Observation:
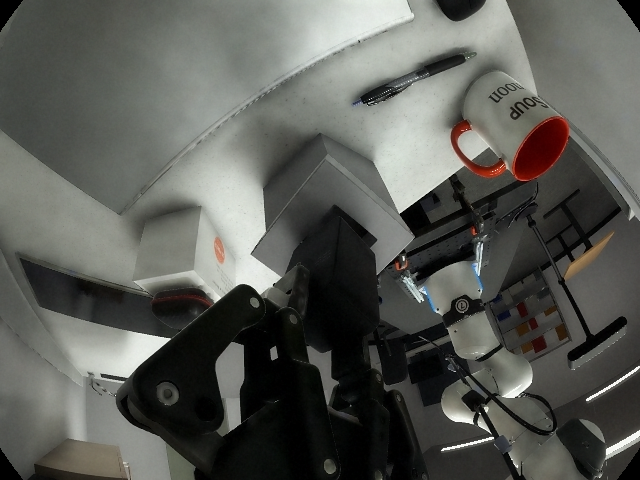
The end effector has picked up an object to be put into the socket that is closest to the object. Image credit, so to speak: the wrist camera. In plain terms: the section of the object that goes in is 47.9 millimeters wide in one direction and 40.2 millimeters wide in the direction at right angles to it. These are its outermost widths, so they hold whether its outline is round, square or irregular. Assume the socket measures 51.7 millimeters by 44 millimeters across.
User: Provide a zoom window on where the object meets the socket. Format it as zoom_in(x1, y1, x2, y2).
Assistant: zoom_in(240, 170, 430, 360)
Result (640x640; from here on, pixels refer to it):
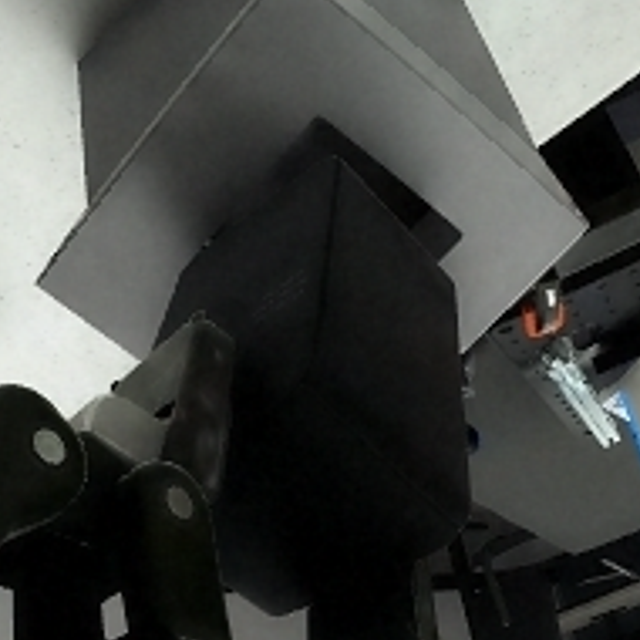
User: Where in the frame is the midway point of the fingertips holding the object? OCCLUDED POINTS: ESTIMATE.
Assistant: [277, 443]
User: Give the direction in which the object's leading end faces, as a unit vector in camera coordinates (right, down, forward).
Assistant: [0.12, -0.52, 0.84]
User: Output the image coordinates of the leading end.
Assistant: [317, 265]
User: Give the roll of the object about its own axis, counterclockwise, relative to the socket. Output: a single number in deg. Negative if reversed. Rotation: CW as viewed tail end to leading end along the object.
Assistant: -9
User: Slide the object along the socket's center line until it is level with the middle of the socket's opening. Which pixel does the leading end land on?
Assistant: [317, 257]
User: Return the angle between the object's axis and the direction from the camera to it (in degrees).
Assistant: 34°
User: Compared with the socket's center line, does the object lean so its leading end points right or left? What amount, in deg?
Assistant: right, 3°
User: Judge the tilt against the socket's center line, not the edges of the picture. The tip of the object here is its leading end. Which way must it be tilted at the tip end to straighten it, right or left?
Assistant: left
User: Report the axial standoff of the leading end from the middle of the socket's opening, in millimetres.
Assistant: 4.6 mm
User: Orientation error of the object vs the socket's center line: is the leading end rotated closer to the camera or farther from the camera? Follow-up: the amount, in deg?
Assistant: closer, 9°
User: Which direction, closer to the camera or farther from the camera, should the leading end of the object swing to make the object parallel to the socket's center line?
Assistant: farther
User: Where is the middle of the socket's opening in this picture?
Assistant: [319, 256]
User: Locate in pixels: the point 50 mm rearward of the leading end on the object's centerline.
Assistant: [296, 419]
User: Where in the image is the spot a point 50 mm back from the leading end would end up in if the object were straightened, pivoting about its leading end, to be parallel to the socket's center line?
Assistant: [314, 384]
